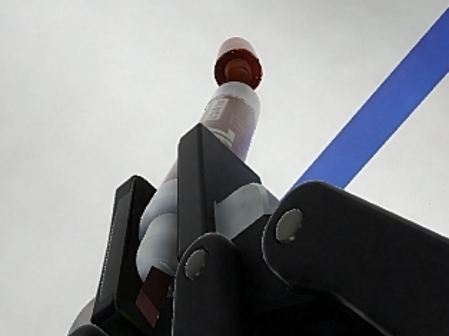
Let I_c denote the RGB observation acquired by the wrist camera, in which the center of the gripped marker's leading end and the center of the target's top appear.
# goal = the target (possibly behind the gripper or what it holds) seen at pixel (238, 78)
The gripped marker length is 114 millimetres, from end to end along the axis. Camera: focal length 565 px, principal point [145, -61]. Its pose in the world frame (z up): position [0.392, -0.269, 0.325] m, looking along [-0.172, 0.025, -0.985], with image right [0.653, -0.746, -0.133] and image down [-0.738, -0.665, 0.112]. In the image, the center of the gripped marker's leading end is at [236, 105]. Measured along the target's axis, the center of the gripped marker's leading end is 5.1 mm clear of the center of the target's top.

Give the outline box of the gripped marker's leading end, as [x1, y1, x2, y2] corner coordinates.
[211, 81, 261, 129]
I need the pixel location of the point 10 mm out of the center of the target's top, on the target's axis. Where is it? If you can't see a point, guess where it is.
[239, 88]
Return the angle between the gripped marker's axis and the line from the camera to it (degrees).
19.2
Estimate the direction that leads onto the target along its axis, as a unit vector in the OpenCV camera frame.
[0.13, -0.11, 0.98]
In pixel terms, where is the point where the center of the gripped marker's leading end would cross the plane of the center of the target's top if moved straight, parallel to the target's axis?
[235, 100]
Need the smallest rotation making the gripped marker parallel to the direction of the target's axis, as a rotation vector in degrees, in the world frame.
[10, 2, 0]
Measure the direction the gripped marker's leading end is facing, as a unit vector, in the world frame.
[0.04, -0.17, -0.98]
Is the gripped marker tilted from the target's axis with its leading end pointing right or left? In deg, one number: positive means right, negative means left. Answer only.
8.7
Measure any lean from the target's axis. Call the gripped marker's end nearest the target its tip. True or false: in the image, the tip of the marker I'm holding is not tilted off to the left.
True
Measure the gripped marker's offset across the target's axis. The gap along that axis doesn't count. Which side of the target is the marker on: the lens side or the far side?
the far side
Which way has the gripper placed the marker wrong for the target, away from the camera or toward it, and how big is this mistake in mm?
Away from the camera, 8.4 mm.
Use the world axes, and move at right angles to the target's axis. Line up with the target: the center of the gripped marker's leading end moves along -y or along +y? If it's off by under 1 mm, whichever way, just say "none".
+y
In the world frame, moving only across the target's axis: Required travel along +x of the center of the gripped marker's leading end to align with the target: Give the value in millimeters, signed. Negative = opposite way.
6.9
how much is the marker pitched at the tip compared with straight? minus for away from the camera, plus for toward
-5.5°
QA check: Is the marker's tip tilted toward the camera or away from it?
The tip is tilted 5.5° away from the camera.
